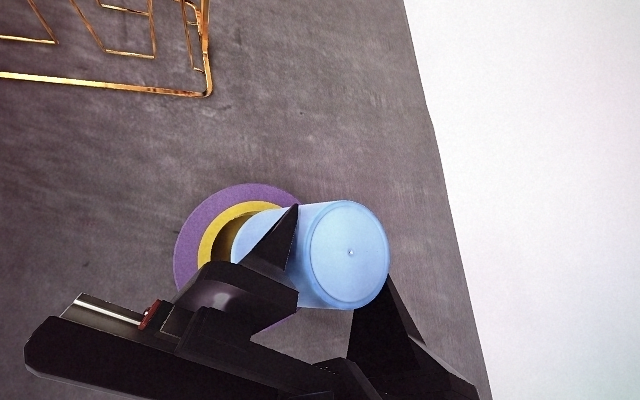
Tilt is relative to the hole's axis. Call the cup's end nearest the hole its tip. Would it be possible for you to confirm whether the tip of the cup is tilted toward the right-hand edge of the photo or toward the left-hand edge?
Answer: It is tilted toward the left-hand edge.
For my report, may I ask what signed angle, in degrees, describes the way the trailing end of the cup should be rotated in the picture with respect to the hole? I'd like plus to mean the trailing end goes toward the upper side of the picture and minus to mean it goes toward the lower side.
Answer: -3°
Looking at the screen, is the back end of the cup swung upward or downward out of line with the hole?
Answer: upward
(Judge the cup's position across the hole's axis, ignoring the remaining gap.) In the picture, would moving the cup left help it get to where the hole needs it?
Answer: Yes
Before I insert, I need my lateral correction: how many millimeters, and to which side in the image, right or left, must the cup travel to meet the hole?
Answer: 13.3 mm, left
